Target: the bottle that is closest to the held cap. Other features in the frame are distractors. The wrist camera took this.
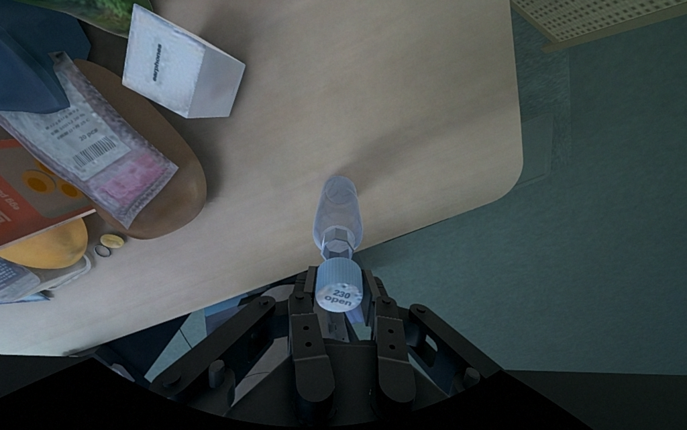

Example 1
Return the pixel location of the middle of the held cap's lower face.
(339, 273)

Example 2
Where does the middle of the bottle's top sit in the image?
(337, 252)

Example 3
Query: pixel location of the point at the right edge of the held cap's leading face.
(361, 273)

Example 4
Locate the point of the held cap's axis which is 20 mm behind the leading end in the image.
(339, 295)

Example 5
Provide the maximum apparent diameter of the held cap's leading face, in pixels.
45 px

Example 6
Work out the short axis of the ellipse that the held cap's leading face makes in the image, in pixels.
32 px

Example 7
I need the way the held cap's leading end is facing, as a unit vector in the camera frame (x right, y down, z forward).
[-0.02, -0.54, 0.84]

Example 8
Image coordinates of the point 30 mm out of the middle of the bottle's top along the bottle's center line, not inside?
(336, 275)

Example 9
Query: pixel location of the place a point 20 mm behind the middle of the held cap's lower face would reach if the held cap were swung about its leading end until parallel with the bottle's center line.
(338, 292)

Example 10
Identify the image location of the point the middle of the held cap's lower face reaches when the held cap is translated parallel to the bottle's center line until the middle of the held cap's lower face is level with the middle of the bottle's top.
(339, 254)

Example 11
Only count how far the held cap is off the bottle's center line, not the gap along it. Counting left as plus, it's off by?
-1.6 mm

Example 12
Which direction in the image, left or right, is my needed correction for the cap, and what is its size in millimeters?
Left, 1.6 mm

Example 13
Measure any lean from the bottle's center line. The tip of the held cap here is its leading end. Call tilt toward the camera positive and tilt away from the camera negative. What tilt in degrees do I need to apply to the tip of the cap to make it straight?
-8°

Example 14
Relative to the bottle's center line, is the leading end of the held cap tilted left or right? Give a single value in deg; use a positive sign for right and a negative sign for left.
-1
